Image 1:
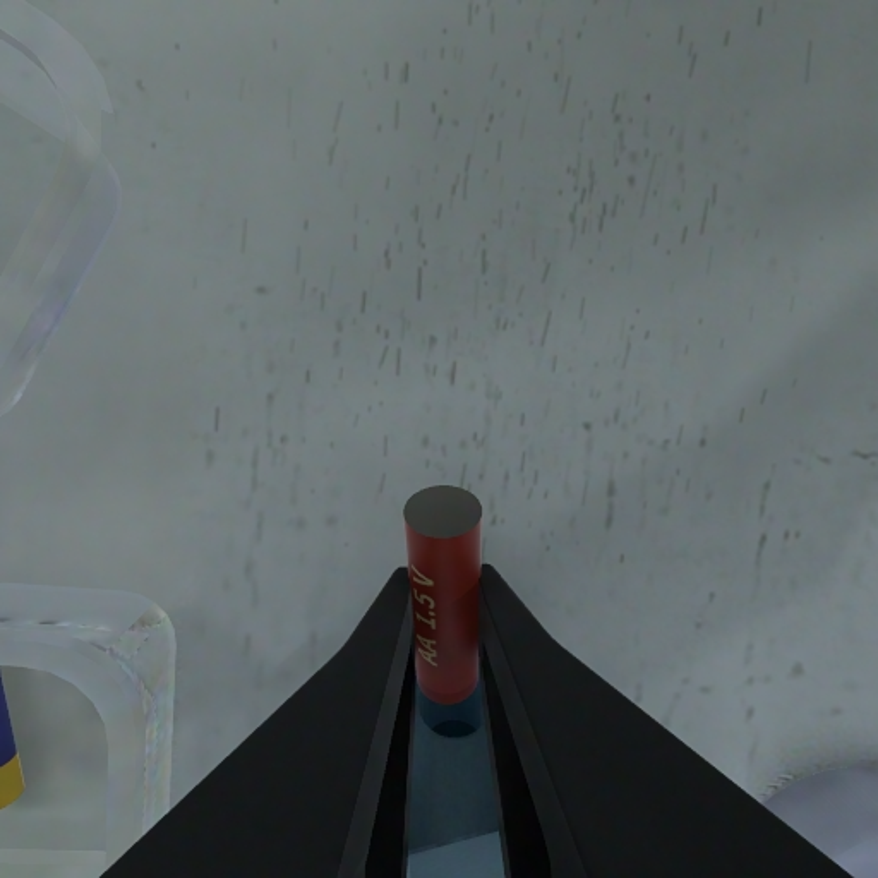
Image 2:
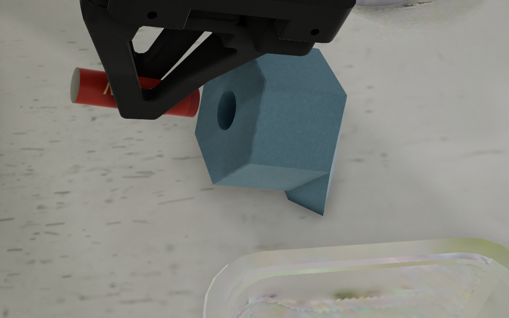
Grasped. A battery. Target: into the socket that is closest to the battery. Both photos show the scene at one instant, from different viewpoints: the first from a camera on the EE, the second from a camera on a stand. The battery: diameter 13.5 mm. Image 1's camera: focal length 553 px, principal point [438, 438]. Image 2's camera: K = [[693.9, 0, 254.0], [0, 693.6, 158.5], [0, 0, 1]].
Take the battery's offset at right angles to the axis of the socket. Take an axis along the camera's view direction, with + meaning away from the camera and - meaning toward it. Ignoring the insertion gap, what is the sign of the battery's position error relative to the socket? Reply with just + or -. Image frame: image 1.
-
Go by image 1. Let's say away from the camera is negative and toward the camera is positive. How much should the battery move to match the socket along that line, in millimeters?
-4.0 mm
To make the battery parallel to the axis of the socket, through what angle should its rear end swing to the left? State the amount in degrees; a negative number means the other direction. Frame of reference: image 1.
-1
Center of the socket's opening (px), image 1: [453, 702]
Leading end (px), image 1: [447, 678]
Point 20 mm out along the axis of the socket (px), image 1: [453, 652]
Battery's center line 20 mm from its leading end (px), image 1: [445, 620]
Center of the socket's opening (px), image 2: [226, 110]
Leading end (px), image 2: [195, 101]
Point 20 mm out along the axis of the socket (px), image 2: [183, 103]
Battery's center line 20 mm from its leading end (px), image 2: [149, 95]
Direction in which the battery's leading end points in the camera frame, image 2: [0.87, 0.09, 0.49]
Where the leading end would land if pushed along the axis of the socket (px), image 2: [231, 107]
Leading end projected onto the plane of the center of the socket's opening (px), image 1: [448, 718]
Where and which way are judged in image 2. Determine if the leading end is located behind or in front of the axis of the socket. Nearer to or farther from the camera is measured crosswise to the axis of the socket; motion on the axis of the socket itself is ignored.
In front
